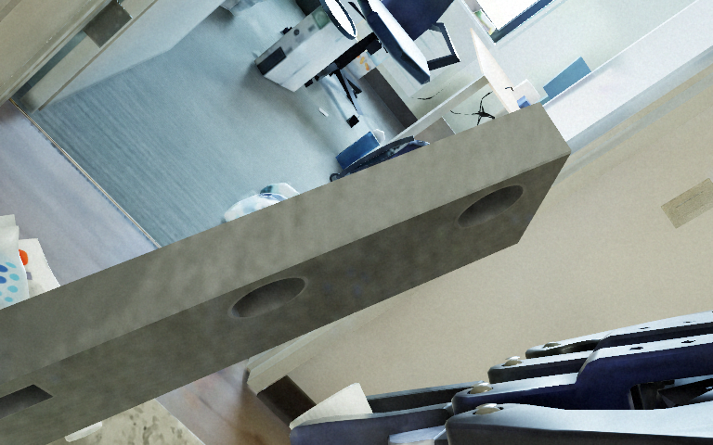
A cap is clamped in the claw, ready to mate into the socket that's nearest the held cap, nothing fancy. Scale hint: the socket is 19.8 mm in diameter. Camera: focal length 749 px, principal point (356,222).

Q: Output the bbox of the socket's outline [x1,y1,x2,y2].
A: [231, 277, 305, 317]
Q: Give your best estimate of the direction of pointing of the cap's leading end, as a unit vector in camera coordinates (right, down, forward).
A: [-0.52, -0.83, 0.22]
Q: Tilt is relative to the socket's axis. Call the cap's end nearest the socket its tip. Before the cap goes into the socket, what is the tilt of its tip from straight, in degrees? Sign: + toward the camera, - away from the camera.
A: +7.9°
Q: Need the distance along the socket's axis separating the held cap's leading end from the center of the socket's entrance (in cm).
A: 2.99 cm
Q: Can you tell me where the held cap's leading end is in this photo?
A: (323,402)
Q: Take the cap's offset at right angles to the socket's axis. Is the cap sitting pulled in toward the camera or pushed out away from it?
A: Pulled in toward the camera, 1.6 mm.
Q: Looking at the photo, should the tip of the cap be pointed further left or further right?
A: It should be pointed further right.
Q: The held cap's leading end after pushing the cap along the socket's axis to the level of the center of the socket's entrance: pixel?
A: (275,292)
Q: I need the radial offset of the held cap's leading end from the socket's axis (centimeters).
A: 0.26 cm
